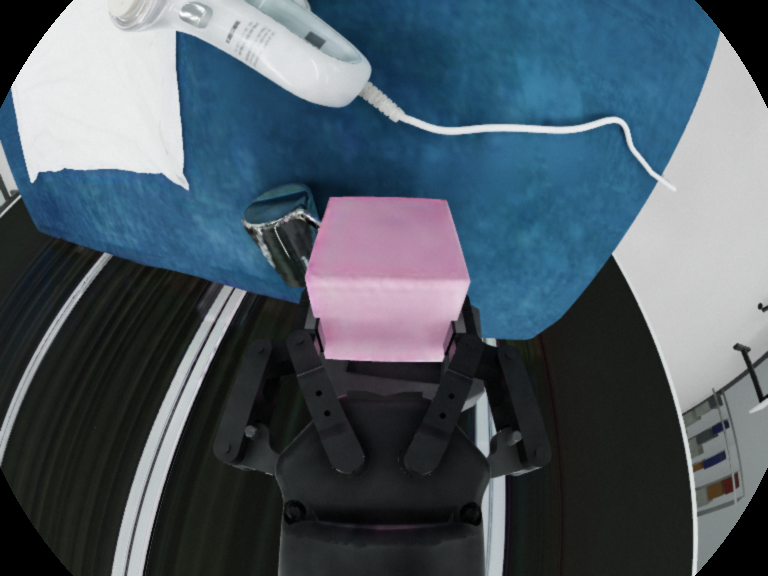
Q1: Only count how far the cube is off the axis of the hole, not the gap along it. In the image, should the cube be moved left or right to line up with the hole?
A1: Right
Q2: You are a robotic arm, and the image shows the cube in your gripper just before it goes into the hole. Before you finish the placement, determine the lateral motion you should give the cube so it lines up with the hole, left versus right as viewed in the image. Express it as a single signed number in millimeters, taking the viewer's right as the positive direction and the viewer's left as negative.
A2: +11 mm
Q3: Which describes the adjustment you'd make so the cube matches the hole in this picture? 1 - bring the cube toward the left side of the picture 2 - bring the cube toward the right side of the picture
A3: 2
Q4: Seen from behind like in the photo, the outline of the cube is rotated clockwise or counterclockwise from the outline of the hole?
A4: counterclockwise
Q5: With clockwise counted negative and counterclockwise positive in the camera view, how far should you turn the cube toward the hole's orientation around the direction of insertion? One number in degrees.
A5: -7°
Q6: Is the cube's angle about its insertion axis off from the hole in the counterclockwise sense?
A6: Yes.
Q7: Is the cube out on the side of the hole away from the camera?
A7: No
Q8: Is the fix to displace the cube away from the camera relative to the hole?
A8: Yes
